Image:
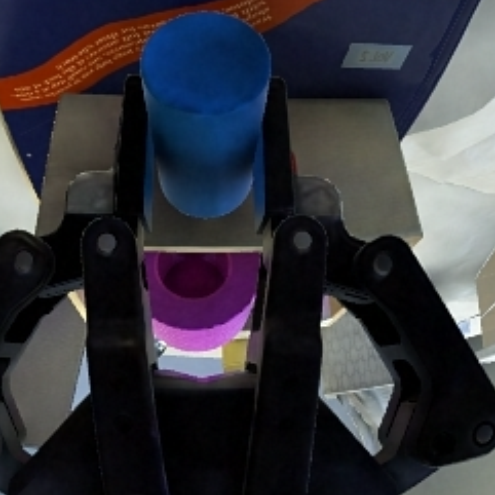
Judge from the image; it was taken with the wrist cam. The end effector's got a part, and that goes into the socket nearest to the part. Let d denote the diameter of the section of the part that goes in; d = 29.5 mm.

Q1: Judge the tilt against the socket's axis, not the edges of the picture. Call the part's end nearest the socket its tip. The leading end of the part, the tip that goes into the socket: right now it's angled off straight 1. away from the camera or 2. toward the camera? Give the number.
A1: 1

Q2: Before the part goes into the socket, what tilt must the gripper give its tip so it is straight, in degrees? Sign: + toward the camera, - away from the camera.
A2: +3°

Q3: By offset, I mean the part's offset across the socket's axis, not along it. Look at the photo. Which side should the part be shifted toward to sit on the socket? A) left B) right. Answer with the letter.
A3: A

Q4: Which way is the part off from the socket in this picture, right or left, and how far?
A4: Right, 5 mm

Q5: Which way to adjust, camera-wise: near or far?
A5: Near.
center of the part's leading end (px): (206, 175)
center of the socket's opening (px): (193, 264)
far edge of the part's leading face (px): (205, 135)
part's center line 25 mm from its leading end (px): (205, 136)
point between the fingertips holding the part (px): (204, 88)
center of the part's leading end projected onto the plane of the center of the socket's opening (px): (205, 254)
